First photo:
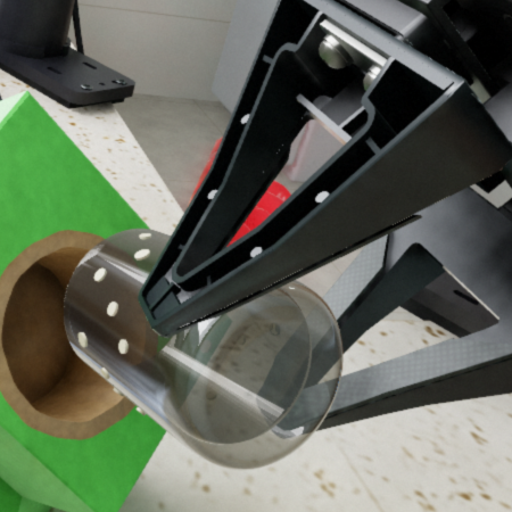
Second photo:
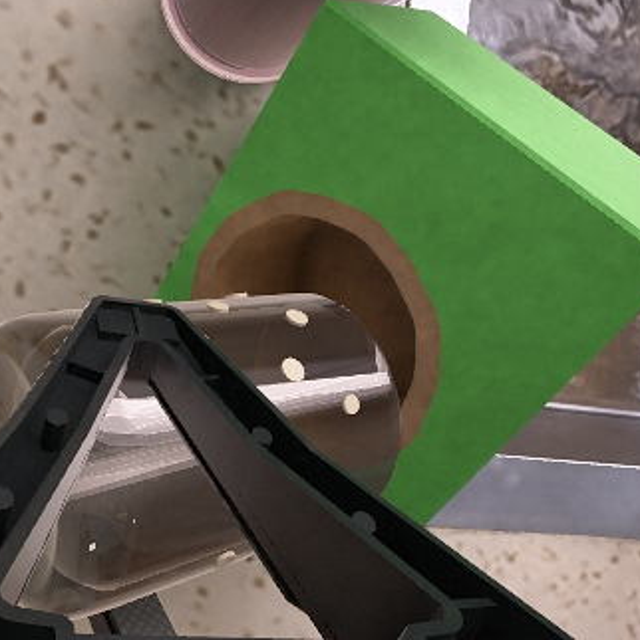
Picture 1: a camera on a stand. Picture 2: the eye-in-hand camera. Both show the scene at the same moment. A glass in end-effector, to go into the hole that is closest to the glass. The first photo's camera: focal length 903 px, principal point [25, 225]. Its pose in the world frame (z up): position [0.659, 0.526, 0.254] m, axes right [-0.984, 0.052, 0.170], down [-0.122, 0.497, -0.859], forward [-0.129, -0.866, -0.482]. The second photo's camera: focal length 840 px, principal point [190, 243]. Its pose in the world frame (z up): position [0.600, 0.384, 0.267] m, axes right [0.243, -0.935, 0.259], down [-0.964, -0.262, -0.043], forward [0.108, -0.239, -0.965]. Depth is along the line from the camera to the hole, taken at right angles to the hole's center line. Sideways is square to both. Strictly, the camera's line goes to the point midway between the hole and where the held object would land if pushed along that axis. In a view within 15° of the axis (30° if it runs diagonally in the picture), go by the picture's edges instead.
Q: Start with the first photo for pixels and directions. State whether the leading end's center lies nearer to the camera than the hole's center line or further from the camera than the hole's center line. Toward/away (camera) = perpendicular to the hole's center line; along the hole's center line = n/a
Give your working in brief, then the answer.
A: The first photo: leading end at [127, 300], hole at [77, 333]
The second photo: leading end at [320, 403], hole at [302, 334]
Let g be the gap along the axis, d the offset away from the first photo's camera, and s the offset downward in the first photo
s ≈ -9.7 mm
In the first photo it looks 14.1 mm out along the axis: 0.57 g + 0.82 d + 0.03 s = 14.1
In the second photo it looks 13.4 mm across the axis (down is positive): 0.9 d - 0.44 s = 13.4
Solving: g = 10.7 mm, d = 10.1 mm
Answer: further
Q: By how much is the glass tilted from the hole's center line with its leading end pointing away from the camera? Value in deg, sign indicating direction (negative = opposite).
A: +5
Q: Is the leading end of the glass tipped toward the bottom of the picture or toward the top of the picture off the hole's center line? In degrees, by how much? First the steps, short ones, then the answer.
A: Leading end at [127, 300]
50 mm back along its center line: [235, 361]
If it were straight, that would be at [256, 298]
The difference has a component of 63.2 px toward the bottom of the picture
At about 4.23 px/mm, that's 63.2 / 4.23 = 14.9 mm
Its rear end leans asin(14.9 / 50) = 17° that way, so its leading end points toward the top of the picture
Answer: 17° up
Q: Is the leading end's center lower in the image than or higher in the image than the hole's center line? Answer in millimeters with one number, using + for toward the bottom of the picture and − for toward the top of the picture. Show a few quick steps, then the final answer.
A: Leading end at [127, 300], hole at [77, 333]
Gap along the axis ≈ 10.5 mm
Pushed straight in, it lands at [106, 300]
Its miss has a component of 33.2 px toward the top of the picture
Scale that way ≈ 3.44 px/mm
Offset = 33.2 / 3.44 = 9.7 mm
Answer: -9.7
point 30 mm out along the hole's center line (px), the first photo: [142, 336]
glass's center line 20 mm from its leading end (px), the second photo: [236, 421]
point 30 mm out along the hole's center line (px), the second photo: [215, 374]
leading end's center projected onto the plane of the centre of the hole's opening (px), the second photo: [346, 387]
